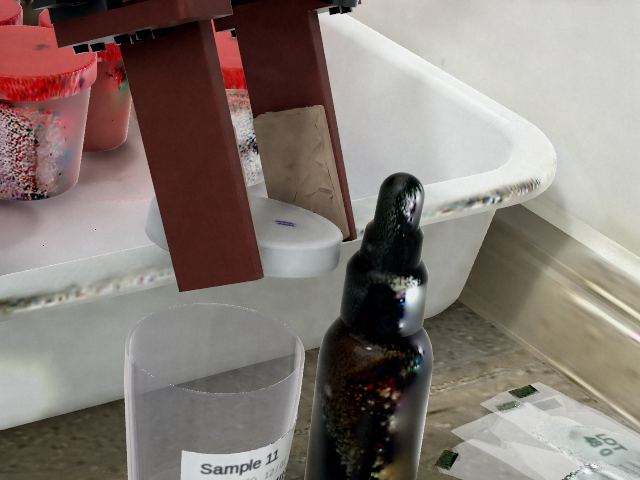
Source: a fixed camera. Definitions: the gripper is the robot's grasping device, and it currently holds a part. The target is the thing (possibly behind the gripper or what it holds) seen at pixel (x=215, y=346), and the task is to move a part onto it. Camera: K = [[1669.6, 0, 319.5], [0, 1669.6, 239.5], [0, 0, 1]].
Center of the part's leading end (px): (241, 246)
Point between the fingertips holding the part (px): (272, 260)
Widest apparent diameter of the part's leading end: 197 px
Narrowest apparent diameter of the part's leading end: 51 px
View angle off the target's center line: 59°
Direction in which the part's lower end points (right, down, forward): [-0.19, 0.95, 0.25]
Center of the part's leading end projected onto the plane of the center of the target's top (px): (234, 330)
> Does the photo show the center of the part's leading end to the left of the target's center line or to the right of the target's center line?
Right
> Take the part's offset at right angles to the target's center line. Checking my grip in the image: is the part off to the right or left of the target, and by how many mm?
Right, 5 mm
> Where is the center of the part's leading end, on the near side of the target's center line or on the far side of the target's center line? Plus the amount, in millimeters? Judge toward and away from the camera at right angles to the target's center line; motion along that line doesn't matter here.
10 mm to the far side
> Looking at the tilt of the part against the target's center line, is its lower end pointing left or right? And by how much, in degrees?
6° left
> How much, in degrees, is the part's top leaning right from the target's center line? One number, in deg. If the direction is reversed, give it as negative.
+6
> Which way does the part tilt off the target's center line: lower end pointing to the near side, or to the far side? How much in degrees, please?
12° to the near side
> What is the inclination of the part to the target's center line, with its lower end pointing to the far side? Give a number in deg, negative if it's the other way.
-12
